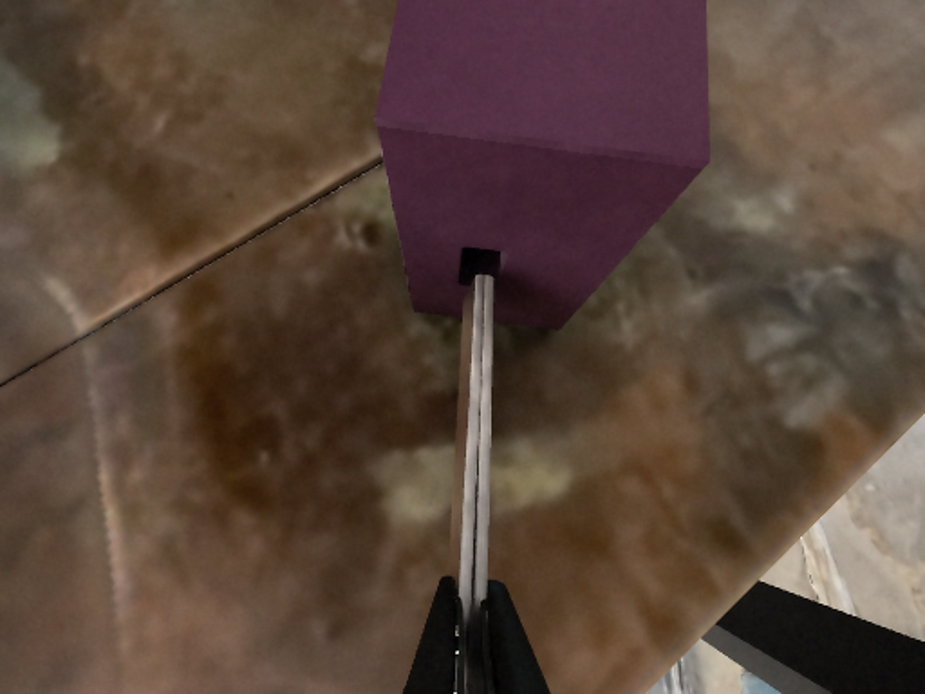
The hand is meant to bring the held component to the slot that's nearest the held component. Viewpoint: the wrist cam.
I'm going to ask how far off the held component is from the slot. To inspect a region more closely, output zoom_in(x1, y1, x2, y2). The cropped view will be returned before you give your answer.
zoom_in(290, 230, 620, 560)
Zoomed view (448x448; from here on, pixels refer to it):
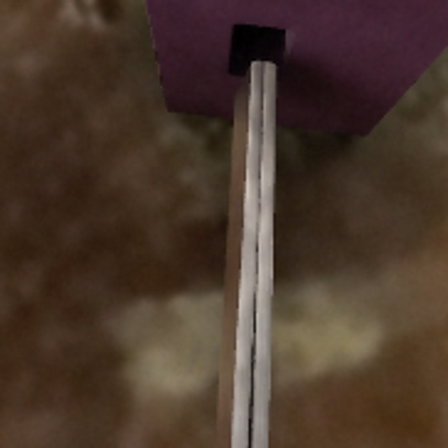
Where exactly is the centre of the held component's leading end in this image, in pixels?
[254, 78]
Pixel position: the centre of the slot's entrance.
[258, 55]
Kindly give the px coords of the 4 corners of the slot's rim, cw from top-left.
[231, 22], [296, 30], [280, 81], [227, 75]
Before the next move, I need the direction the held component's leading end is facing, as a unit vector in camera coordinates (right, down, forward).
[0.05, -0.96, 0.27]
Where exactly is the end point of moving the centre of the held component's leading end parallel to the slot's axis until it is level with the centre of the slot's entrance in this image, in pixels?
[256, 61]
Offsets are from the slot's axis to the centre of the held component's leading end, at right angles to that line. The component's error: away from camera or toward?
Away from the camera.
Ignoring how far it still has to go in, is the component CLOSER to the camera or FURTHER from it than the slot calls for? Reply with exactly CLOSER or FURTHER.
FURTHER
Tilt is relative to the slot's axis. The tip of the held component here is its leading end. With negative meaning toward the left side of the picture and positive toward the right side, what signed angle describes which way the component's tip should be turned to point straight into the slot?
+4.1°
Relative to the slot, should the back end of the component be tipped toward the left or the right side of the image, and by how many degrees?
Toward the left side, 4.1 degrees
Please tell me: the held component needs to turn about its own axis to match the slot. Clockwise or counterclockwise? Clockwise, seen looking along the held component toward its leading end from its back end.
counterclockwise
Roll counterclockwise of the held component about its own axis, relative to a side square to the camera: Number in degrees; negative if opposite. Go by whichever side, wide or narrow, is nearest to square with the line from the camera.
-11.2
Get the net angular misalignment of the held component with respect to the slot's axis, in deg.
4.3°
